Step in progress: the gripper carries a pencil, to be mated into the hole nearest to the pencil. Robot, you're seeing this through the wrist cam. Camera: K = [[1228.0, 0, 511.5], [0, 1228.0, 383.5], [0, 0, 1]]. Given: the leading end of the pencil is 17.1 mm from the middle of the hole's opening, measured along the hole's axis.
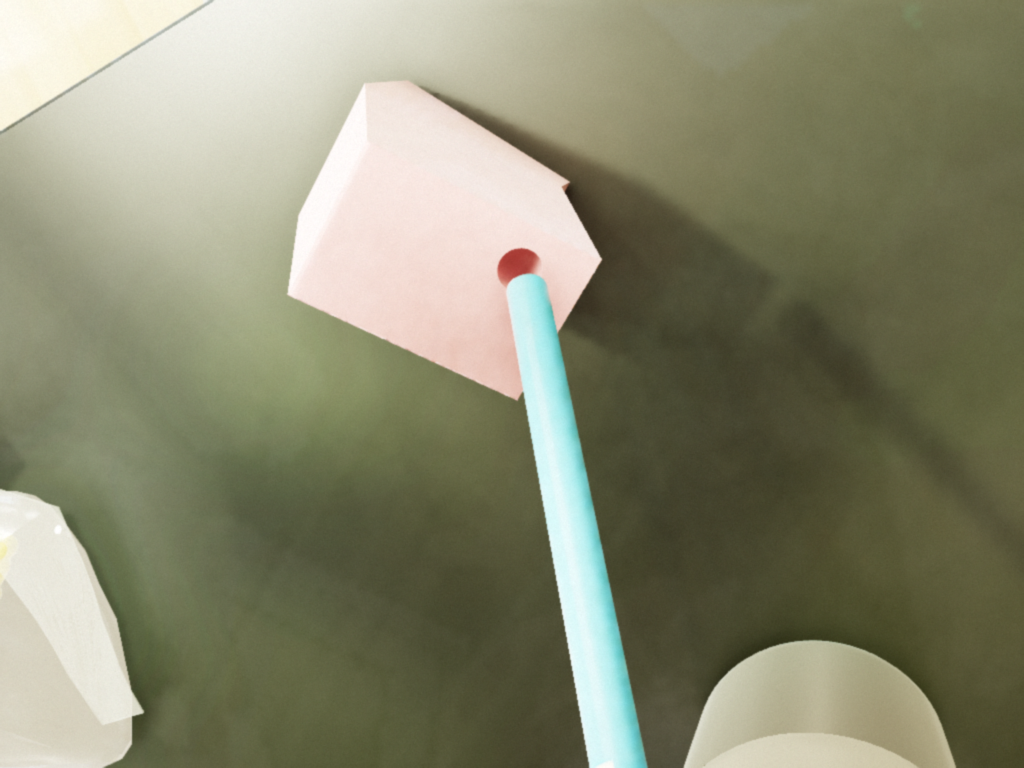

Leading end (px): x=526, y=285
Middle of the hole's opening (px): x=520, y=270
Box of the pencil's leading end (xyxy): [505, 270, 546, 300]
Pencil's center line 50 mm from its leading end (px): x=572, y=525
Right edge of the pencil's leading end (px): x=546, y=280
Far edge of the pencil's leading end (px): x=532, y=299
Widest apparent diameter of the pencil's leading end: 42 px
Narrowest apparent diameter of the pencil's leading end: 29 px
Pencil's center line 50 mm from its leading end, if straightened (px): x=571, y=411
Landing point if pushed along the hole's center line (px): x=514, y=254
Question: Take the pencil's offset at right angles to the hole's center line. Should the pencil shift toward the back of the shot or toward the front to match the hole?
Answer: Toward the back
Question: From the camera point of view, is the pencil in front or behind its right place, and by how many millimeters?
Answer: In front, 3.3 mm
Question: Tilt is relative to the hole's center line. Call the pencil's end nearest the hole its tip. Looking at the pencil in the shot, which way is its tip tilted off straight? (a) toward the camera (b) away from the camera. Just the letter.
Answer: a
